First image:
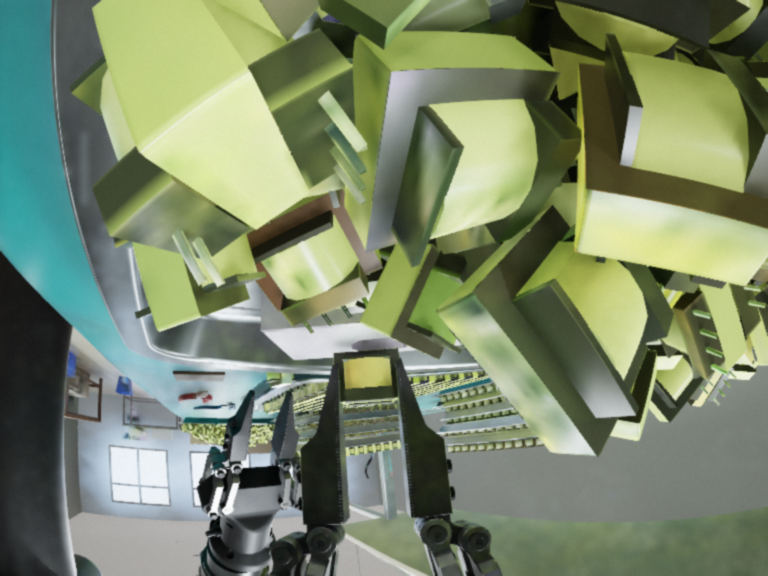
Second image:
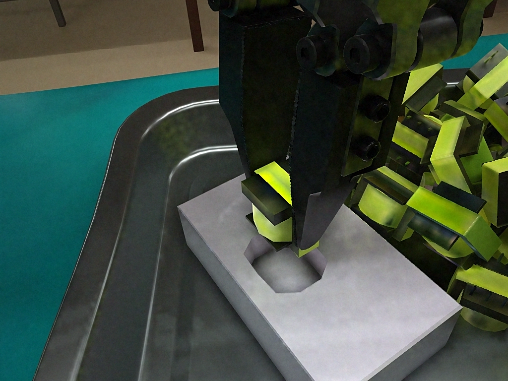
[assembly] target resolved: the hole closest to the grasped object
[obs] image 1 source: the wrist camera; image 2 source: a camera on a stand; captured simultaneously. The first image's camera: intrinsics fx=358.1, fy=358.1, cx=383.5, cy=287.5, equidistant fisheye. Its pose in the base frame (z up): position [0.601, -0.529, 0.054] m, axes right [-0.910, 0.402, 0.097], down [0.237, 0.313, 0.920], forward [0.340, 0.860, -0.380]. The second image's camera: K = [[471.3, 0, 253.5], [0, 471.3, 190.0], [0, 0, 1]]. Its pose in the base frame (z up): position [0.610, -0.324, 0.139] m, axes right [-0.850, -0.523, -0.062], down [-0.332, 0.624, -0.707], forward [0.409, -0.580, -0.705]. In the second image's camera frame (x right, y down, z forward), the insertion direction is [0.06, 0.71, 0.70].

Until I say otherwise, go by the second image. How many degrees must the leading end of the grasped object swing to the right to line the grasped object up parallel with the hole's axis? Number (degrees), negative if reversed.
1

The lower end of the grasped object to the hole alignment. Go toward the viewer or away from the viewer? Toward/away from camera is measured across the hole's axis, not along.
Toward

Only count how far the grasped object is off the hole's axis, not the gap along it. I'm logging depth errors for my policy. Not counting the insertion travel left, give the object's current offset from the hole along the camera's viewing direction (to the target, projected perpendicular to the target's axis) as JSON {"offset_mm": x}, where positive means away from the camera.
{"offset_mm": 8.8}

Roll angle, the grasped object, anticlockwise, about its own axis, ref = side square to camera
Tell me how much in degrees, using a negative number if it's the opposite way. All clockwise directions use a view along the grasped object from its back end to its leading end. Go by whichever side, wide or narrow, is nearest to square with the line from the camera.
36
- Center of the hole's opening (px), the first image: (383, 344)
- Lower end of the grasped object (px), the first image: (366, 352)
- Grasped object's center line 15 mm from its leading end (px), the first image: (369, 391)
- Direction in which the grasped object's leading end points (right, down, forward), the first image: [-0.09, -0.91, 0.40]
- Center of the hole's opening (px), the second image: (285, 257)
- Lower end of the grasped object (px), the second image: (285, 227)
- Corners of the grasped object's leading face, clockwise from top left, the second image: (254, 210), (272, 200), (318, 246), (299, 257)
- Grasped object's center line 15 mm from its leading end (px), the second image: (284, 193)
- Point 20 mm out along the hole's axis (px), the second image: (283, 214)
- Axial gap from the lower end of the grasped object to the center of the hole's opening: 3.9 mm
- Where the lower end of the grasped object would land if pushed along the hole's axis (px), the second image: (285, 235)
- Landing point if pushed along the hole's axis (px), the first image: (365, 342)

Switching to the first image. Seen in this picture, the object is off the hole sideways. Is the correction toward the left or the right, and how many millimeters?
Toward the right, 7.0 mm

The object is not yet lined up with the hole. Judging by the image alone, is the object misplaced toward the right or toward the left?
Toward the left
